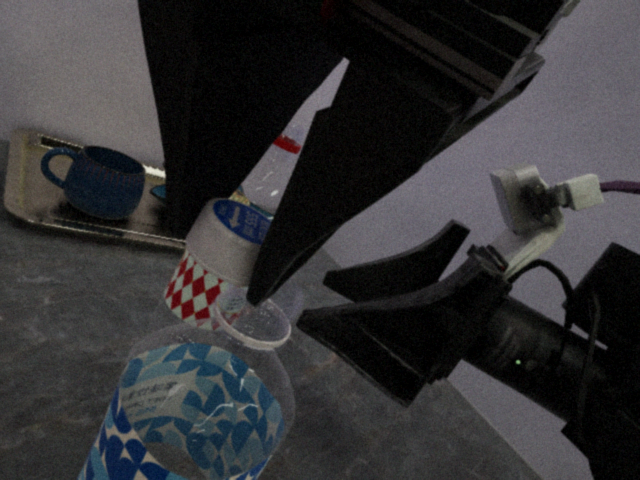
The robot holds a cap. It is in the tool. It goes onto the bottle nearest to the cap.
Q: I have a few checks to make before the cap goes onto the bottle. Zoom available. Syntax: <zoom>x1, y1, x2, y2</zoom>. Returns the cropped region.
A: <zoom>70, 110, 380, 420</zoom>
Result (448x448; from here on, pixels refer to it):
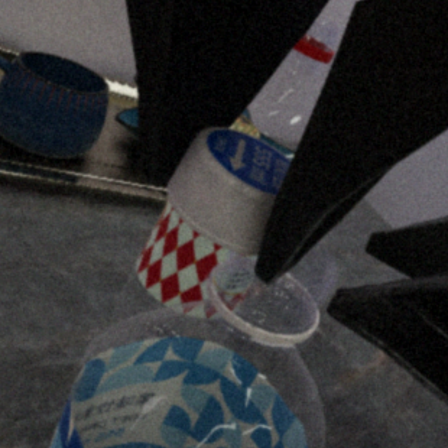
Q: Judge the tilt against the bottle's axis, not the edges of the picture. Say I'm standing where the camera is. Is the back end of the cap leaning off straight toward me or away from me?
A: Toward
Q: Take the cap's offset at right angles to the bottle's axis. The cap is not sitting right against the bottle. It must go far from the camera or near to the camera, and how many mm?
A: Far from the camera, by 2.5 mm.
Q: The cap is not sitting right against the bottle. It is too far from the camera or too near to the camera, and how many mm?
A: Too near to the camera, by 2.5 mm.
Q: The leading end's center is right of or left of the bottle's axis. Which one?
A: Left
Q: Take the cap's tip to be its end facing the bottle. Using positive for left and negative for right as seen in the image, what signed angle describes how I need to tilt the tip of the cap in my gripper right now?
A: -4°
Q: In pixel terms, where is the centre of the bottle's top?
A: (292,248)
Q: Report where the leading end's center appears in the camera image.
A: (228,211)
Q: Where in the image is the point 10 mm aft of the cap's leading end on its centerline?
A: (248,178)
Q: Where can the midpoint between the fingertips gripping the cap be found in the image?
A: (244,201)
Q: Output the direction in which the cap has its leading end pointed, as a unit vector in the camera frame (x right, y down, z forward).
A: [-0.53, 0.78, 0.34]
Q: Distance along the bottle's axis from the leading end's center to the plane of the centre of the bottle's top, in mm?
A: 2.3 mm
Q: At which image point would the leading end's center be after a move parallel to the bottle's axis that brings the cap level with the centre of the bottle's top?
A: (224,219)
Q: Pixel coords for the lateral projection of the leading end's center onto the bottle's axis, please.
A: (296,240)
